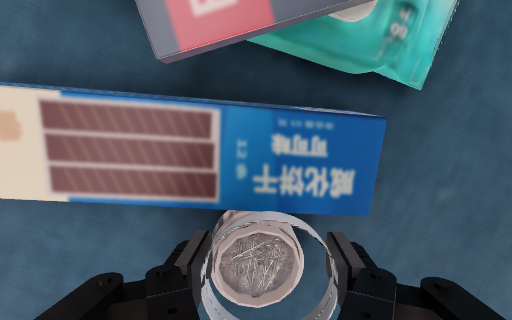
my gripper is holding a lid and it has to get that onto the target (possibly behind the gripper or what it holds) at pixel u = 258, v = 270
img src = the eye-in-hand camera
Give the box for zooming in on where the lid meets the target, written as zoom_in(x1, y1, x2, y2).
zoom_in(110, 30, 400, 320)
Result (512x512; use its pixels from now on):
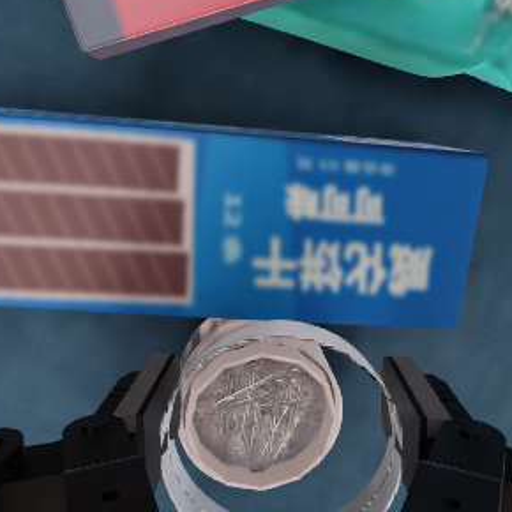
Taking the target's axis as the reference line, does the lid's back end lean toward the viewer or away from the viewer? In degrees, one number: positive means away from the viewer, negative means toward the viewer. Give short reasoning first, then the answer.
Leading end at (280, 425)
10 mm back along its center line: (280, 445)
If it were straight, that would be at (286, 448)
The difference has a component of 4.0 px toward the viewer
At about 3.57 px/mm, that's 4.0 / 3.57 = 1.1 mm
Its back end leans asin(1.1 / 10) = 6° that way, so its leading end points away from the viewer
Final answer: -6
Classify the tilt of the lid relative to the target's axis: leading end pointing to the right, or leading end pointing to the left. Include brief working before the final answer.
Leading end at (280, 425)
10 mm back along its center line: (280, 445)
If it were straight, that would be at (286, 448)
The difference has a component of 5.1 px to the left
At about 4.11 px/mm, that's 5.1 / 4.11 = 1.2 mm
Its back end leans asin(1.2 / 10) = 7° that way, so its leading end points to the right
Final answer: right
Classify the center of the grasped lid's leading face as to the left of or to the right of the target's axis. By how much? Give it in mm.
right, 4.9 mm
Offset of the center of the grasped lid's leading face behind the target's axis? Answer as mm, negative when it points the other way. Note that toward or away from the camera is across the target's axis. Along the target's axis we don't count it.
-20.5
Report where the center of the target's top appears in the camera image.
(262, 424)
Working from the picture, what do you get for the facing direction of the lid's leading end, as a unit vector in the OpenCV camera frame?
[0.04, -0.15, 0.99]
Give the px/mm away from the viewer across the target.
2.7
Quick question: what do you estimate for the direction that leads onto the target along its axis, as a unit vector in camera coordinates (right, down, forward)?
[-0.11, -0.23, 0.97]
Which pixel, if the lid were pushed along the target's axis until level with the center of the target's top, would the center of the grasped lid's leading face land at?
(264, 365)
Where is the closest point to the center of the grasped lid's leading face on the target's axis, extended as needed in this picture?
(276, 494)
